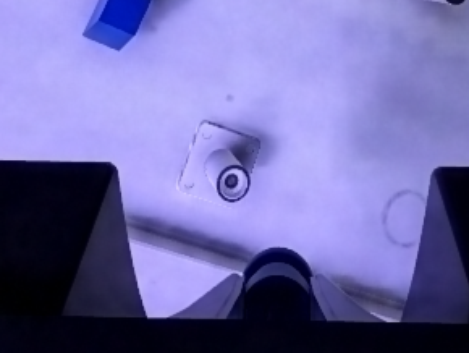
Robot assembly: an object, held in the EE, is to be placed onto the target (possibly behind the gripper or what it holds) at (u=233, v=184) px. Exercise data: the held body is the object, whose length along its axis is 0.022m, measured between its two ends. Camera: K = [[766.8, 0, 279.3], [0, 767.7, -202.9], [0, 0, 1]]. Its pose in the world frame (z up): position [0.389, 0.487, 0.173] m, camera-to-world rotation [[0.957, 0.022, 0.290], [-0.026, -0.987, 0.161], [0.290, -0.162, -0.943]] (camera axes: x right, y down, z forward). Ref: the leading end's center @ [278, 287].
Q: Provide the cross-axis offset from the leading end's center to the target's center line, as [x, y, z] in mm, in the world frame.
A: [0.1, 8.1, 0.0]
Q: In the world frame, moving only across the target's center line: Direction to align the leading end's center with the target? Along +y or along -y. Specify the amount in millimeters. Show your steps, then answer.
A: Move right ≈ -0.1 mm, along [1.00, -0.03, 0.00]
Move toward the bottom of the picture ≈ -8.1 mm, along [-0.03, -1.00, 0.00]
y: -0.1 × -0.03 + -8.1 × -1.0 = 8.1 mm
=> +y, 8.1 mm
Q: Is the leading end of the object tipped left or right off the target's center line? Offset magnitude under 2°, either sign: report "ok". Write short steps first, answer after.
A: Leading end at [278, 287]
10 mm back along its center line: [278, 308]
If it were straight, that would be at [293, 311]
The difference has a component of 15.0 px left
At about 5.29 px/mm, that's 15.0 / 5.29 = 2.8 mm
Its tail end leans asin(2.8 / 10) = 16° that way, so its leading end points right
=> right
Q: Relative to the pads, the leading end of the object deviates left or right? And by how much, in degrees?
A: left, 1°
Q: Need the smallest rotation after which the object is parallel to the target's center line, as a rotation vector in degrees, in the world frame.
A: [5, 16, 0]
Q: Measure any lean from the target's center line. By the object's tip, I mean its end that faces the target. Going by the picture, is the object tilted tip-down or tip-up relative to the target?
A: tip-down
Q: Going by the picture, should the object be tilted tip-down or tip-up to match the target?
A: tip-up
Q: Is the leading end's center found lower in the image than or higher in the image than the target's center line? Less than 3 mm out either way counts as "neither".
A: lower
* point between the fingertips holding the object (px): [273, 295]
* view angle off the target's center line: 22°
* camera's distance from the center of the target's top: 20.8 cm
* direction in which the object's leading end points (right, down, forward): [-0.01, 0.24, 0.97]
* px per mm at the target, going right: 4.0
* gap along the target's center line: 37.0 mm
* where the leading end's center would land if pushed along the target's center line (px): [233, 219]
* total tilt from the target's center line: 17°
